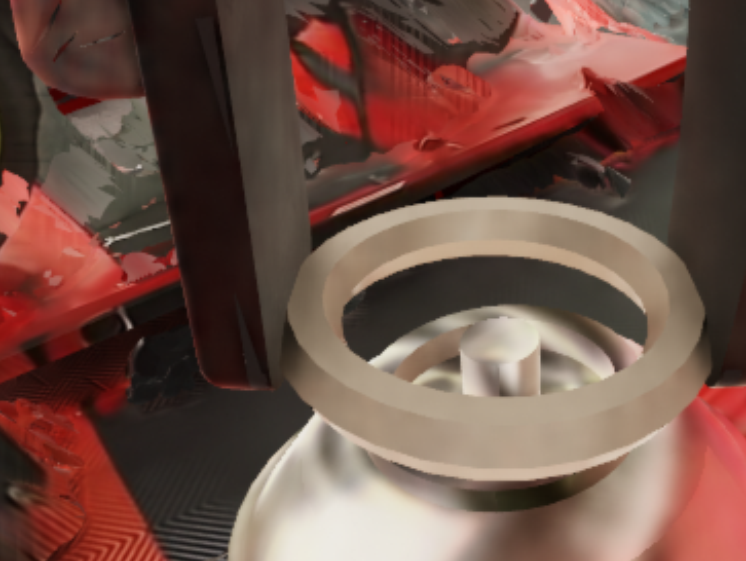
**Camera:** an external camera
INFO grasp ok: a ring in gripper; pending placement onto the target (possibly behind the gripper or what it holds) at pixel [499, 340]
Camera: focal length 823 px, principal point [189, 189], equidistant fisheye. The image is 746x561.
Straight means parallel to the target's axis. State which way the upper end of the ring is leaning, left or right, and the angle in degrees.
Right, 6 degrees
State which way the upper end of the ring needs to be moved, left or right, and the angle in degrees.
Left, 6 degrees
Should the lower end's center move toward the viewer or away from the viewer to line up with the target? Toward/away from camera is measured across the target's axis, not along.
Away
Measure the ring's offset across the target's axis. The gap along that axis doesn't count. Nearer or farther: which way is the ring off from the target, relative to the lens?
Nearer
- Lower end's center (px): [494, 337]
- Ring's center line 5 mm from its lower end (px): [496, 291]
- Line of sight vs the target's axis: 55°
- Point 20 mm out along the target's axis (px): [483, 151]
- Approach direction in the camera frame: [0.24, 0.90, 0.36]
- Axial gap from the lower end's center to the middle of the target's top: 2.7 mm
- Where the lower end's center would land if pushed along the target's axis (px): [495, 360]
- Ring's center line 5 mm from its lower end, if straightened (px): [491, 292]
